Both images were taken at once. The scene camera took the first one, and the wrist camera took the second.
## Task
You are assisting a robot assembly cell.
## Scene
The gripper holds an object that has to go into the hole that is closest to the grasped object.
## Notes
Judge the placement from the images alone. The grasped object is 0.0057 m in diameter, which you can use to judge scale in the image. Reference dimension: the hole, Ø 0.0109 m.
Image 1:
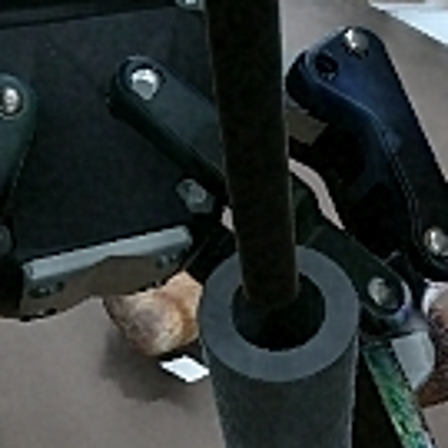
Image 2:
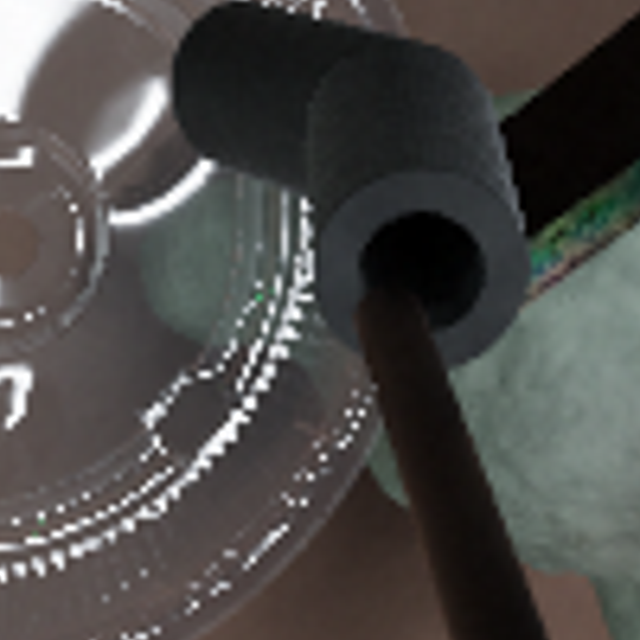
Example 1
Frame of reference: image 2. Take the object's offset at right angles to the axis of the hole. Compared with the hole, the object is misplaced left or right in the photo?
Left

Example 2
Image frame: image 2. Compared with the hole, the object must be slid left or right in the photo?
Right

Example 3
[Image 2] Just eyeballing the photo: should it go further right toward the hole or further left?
It should go further right.

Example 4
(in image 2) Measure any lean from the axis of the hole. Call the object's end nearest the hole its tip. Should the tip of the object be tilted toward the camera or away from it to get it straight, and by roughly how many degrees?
Toward the camera, 3.6°

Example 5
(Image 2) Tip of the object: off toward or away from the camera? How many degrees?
Away, 3.6°

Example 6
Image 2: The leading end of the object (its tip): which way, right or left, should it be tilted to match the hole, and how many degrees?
Right, 3.4°
